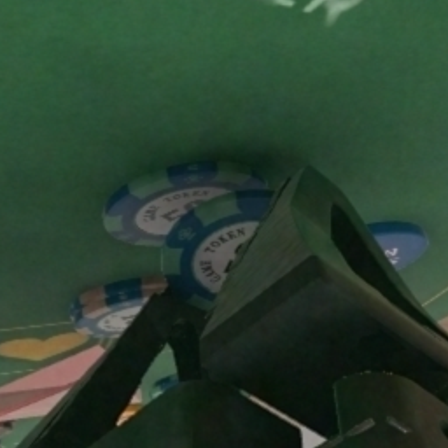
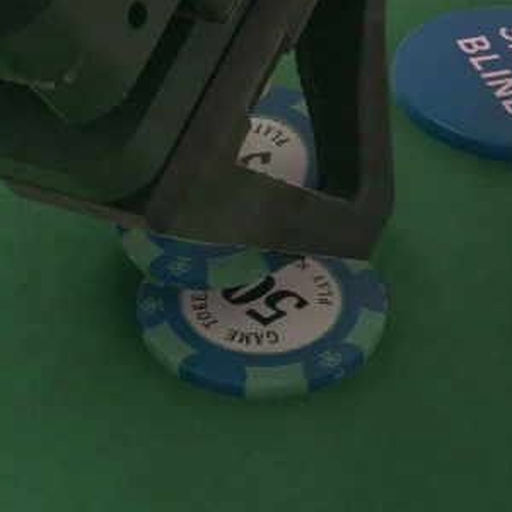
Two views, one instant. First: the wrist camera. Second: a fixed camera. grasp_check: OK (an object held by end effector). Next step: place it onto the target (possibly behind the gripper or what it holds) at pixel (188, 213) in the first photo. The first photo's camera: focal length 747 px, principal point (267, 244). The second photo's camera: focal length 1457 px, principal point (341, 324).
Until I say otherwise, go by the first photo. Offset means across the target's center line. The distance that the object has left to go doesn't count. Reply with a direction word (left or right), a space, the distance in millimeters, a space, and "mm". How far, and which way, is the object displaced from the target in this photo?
right 12 mm
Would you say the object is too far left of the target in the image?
No
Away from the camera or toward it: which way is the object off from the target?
toward
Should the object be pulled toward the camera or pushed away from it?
pushed
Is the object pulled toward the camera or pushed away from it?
pulled
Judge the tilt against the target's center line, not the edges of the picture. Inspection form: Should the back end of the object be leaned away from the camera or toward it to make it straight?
The back end should be leaned 22° away from the camera.
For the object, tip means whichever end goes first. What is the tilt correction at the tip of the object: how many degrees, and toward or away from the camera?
22° toward the camera
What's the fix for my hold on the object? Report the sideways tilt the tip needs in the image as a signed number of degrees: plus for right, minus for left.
-3°
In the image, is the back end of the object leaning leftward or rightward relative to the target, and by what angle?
Leftward, 3°
